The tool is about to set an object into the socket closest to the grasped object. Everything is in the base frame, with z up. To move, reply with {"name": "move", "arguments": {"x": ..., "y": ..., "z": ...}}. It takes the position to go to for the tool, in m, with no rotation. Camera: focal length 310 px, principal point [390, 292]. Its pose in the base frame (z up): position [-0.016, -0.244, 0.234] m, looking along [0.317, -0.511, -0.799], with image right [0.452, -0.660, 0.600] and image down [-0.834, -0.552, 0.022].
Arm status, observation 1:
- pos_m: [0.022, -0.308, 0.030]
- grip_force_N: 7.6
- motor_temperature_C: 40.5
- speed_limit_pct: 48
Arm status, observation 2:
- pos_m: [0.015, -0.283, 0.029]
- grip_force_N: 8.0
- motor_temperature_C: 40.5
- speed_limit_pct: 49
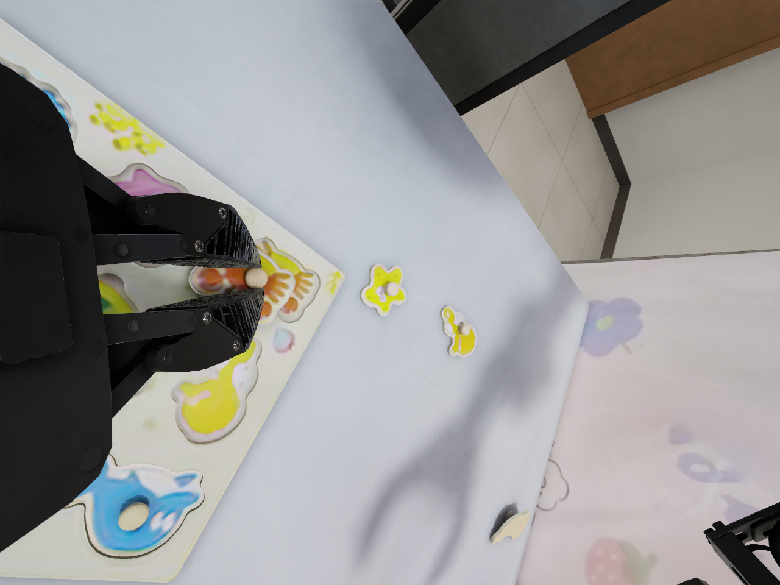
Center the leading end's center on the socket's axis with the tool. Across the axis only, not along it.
{"name": "move", "arguments": {"x": 0.028, "y": -0.303, "z": 0.029}}

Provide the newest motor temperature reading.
40.5 C

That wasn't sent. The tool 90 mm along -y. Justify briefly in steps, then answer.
Now at [0.015, -0.283, 0.029]
Move by [0.000, -0.090, 0.000]
x: 0.015 + 0.000 = 0.015
y: -0.283 - 0.090 = -0.373
z: 0.029 + 0.000 = 0.029
Final answer: {"name": "move", "arguments": {"x": 0.015, "y": -0.373, "z": 0.029}}

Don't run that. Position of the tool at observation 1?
[0.022, -0.308, 0.030]
